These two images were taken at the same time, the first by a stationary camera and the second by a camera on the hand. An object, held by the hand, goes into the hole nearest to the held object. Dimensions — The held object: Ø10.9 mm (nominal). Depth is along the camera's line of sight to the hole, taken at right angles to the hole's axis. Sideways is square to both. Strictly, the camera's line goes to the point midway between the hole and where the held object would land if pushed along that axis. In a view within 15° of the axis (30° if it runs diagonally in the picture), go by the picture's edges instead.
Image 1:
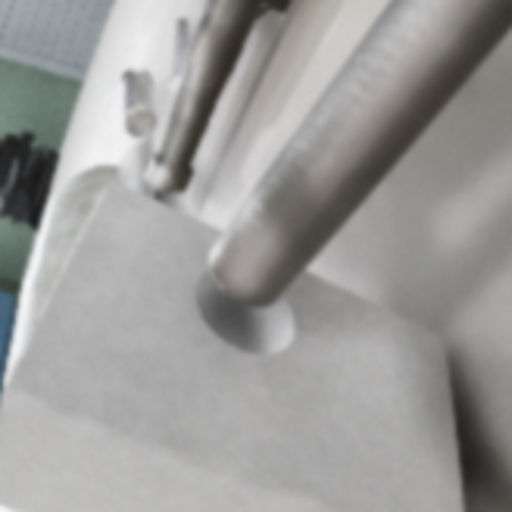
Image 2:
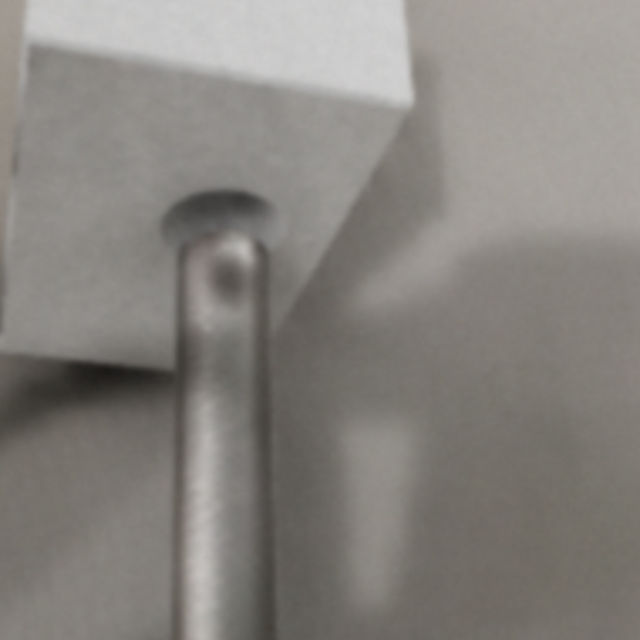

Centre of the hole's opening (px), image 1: (246, 308)
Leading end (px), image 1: (243, 277)
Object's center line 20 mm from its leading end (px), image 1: (330, 165)
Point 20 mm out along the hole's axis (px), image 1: (322, 206)
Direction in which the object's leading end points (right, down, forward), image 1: [-0.47, 0.59, 0.66]
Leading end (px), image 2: (223, 252)
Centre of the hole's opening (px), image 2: (222, 229)
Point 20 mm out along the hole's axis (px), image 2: (223, 374)
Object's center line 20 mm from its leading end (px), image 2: (224, 410)
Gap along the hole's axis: 6 mm
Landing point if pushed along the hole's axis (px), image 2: (223, 213)
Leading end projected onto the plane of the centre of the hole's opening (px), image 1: (225, 303)

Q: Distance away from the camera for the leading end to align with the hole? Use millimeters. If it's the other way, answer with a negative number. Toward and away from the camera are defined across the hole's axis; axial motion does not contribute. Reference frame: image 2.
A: +3

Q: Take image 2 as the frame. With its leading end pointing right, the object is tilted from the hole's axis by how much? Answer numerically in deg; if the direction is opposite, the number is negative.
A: 0.0

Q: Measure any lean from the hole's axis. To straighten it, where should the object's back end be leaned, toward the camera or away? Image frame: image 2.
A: It should be leaned toward the camera.

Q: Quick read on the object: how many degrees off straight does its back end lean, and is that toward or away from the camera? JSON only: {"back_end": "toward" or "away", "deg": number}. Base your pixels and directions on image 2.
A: {"back_end": "away", "deg": 2.6}

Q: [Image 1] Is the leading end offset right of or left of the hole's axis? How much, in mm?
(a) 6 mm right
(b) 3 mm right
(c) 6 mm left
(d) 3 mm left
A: d
